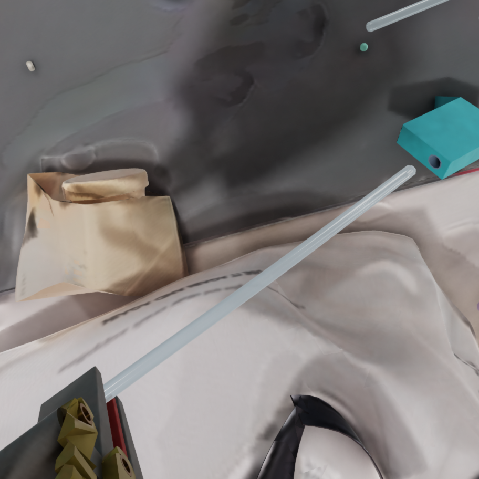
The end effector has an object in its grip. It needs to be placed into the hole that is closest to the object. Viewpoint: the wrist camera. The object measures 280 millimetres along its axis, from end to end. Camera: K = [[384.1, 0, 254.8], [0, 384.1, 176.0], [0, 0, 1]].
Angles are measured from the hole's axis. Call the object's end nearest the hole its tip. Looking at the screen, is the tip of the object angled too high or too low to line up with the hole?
Too high
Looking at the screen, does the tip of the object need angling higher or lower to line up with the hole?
Lower
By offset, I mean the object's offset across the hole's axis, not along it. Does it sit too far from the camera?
No.
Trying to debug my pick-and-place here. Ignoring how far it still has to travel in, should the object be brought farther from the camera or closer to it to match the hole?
Farther
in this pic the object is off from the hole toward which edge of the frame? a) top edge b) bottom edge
a
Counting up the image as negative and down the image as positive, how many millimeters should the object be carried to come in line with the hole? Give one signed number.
+2.6 mm
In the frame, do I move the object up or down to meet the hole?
down
